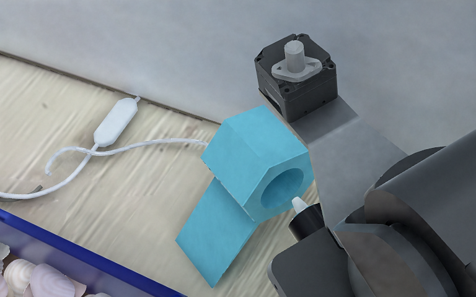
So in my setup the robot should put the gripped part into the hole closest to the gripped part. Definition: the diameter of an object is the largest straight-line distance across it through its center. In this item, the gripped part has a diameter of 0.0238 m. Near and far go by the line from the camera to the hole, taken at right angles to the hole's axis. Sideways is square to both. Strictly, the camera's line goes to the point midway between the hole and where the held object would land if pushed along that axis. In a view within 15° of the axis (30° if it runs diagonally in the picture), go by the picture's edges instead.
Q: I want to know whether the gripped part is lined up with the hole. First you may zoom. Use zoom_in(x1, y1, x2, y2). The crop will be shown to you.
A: zoom_in(240, 140, 340, 240)
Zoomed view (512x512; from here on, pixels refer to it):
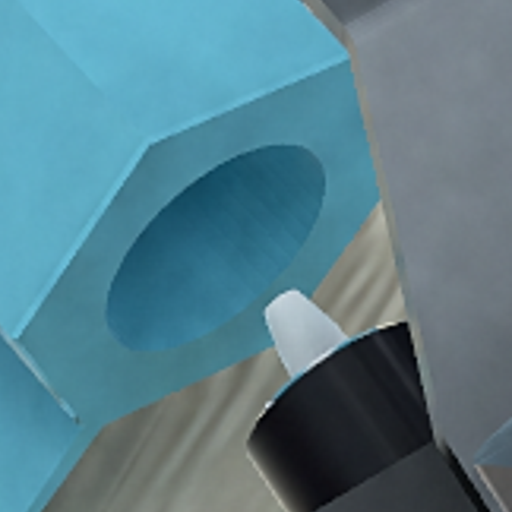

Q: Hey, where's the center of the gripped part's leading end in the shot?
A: (281, 303)

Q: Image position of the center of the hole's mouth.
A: (216, 249)

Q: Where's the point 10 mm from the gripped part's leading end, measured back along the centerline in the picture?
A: (333, 377)

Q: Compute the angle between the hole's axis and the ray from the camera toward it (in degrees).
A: 62

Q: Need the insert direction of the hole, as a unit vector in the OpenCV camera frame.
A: [-0.57, -0.62, 0.54]

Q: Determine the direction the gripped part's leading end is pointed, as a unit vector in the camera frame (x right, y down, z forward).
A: [-0.51, -0.74, 0.44]

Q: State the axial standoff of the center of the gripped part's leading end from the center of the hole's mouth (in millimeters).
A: 8.4

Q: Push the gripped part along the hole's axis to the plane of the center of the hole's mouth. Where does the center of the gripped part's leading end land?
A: (234, 251)

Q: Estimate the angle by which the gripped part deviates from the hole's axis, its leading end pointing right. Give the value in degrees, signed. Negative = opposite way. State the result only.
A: 7

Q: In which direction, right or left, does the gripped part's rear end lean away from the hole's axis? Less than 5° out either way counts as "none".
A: Left

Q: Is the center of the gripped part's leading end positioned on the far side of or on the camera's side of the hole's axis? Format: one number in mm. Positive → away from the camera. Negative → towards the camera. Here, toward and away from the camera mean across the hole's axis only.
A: 3.0

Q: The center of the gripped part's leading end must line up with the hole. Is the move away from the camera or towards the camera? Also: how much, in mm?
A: 3.0 mm towards

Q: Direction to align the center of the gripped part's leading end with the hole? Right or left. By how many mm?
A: 1.2 mm left

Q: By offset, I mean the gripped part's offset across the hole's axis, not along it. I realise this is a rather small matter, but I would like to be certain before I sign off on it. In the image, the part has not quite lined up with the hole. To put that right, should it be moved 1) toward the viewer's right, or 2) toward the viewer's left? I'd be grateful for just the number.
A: 2

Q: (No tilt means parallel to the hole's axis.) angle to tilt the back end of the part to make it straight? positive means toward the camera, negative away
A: +6°

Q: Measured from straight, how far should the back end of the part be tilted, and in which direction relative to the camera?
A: 6°, toward the camera
